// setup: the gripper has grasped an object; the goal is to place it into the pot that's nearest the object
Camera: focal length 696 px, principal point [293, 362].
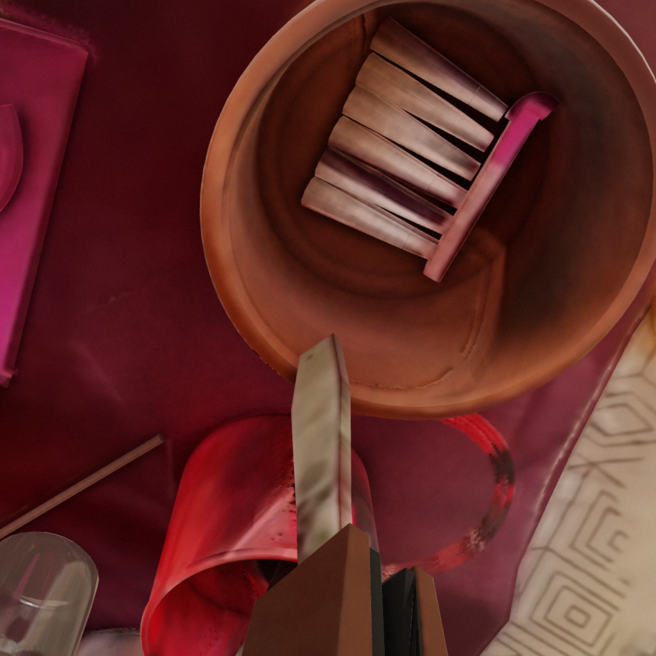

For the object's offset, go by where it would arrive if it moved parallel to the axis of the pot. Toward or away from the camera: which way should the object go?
Toward the camera
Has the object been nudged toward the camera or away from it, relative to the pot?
Away from it
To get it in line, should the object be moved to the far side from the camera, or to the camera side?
To the camera side, 26 mm.
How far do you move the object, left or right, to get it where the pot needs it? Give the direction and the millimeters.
38 mm right
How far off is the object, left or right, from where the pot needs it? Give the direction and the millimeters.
38 mm left
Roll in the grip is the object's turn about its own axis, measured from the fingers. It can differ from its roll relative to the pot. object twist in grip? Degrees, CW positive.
+12°
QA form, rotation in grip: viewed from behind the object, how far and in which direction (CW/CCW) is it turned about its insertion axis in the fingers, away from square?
12° CW
